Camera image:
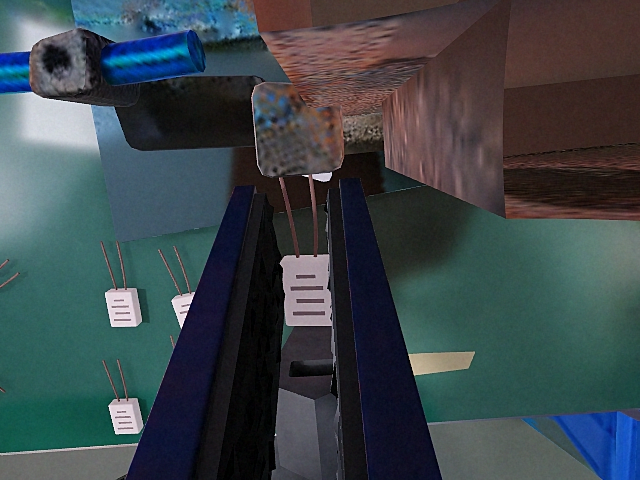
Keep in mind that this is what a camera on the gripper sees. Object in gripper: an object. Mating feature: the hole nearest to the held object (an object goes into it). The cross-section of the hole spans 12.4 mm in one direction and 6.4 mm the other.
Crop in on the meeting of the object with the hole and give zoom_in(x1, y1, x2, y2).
zoom_in(130, 110, 490, 470)
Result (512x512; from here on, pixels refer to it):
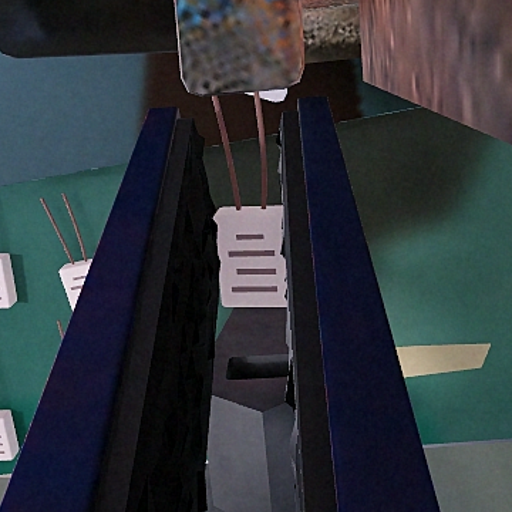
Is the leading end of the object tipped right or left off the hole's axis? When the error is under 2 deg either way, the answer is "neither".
neither
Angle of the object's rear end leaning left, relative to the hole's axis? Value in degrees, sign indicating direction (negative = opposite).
0
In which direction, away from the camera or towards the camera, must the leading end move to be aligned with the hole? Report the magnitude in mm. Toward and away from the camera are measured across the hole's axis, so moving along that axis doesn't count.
Away, 2.1 mm
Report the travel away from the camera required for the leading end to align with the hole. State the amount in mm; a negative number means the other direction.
+2.1
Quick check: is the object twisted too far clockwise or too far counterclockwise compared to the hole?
clockwise
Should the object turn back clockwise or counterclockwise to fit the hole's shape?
counterclockwise
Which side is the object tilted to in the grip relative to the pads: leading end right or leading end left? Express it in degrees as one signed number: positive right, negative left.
0
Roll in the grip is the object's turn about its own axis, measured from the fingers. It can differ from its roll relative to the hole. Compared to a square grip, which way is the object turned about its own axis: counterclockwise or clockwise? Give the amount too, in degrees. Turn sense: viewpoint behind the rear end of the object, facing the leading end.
Clockwise, 7 deg
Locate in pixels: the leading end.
(258, 301)
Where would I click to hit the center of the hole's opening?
(265, 366)
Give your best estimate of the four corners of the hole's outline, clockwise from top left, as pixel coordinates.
(229, 357), (303, 353), (304, 376), (224, 380)
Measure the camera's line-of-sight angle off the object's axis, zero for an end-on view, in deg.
63 deg
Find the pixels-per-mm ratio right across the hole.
6.2
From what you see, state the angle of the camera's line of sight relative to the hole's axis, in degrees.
57 deg
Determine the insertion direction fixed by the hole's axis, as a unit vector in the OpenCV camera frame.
[0.08, 0.96, 0.25]
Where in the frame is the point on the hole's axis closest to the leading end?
(258, 295)
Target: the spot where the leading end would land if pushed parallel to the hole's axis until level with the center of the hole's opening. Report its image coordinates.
(265, 373)
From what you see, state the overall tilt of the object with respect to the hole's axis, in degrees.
0 deg
